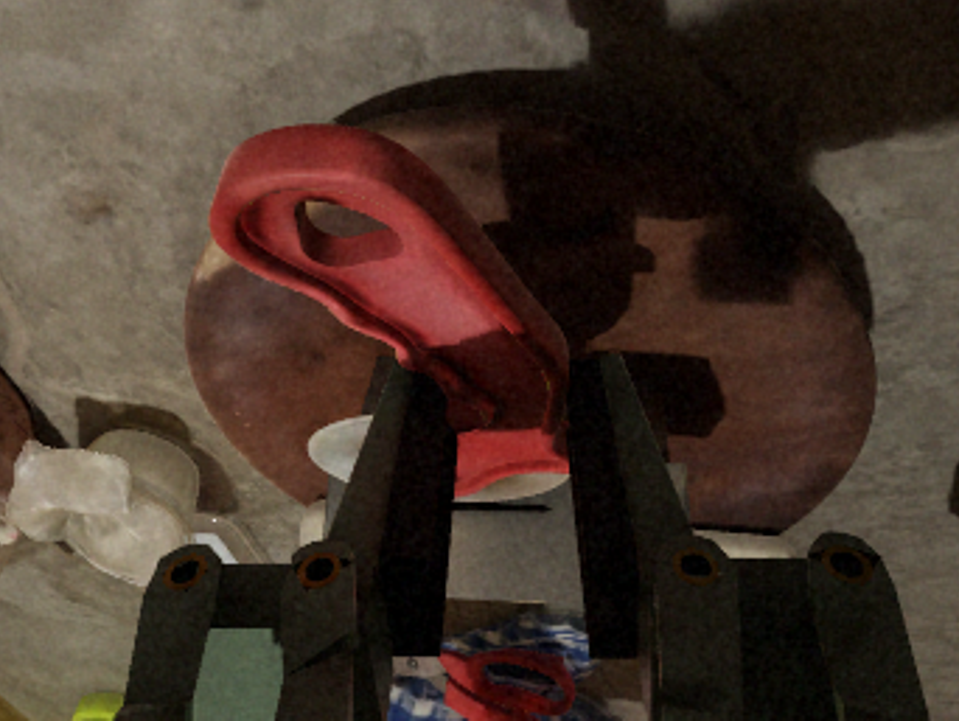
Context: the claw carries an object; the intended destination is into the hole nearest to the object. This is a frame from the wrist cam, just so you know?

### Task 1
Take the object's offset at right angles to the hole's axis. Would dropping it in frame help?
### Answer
Yes

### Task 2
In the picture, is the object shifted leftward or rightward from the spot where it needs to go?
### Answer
It's shifted leftward.

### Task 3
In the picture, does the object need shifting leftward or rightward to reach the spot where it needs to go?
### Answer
It needs shifting rightward.

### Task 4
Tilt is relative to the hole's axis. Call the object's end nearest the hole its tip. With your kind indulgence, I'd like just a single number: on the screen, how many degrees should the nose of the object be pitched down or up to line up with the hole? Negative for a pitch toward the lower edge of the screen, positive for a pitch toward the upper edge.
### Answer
+14.8°
